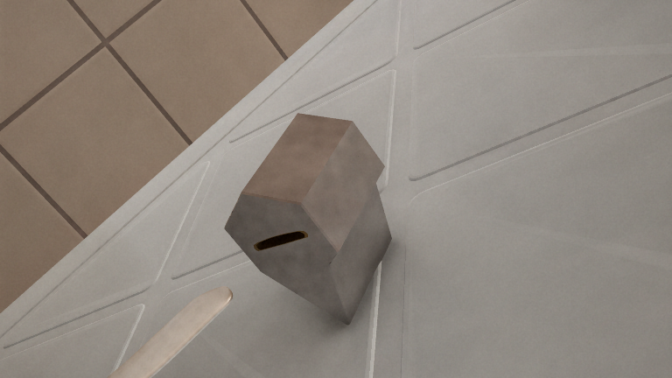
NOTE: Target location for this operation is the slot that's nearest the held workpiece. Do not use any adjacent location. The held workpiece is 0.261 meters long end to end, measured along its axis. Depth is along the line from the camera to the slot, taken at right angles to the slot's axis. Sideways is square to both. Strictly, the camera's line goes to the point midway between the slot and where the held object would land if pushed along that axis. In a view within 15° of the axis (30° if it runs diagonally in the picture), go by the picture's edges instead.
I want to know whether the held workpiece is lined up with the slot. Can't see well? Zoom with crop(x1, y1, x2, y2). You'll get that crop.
crop(120, 168, 330, 378)
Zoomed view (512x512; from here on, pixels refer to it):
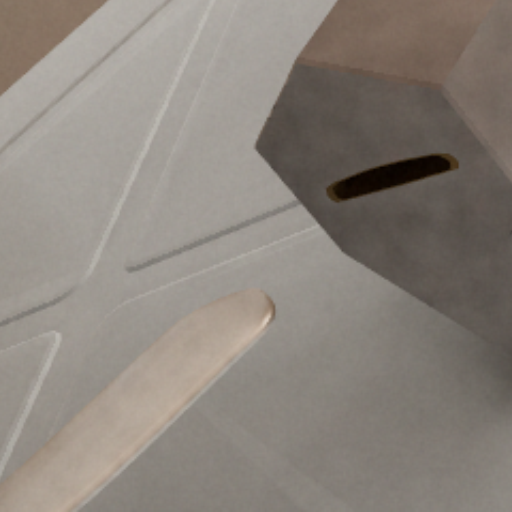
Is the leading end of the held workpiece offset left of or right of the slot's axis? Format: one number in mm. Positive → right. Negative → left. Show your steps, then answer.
Leading end at (258, 293), slot at (388, 176)
Gap along the axis ≈ 20.7 mm
Pushed straight in, it lands at (349, 154)
Its miss has a component of 45.0 px left
Scale that way ≈ 9.43 px/mm
Offset = 45.0 / 9.43 = 4.8 mm
So: -4.8
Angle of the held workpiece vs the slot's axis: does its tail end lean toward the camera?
No
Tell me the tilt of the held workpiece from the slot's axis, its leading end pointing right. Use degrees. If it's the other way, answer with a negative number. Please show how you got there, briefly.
Leading end at (258, 293)
20 mm back along its center line: (109, 426)
If it were straight, that would be at (157, 448)
The difference has a component of 53.2 px left
At about 10.8 px/mm, that's 53.2 / 10.8 = 4.9 mm
Its tail end leans asin(4.9 / 20) = 14° that way, so its leading end points right
So: 14
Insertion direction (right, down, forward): [0.37, -0.63, 0.68]
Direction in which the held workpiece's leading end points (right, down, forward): [0.62, -0.55, 0.56]
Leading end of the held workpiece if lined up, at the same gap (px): (300, 317)
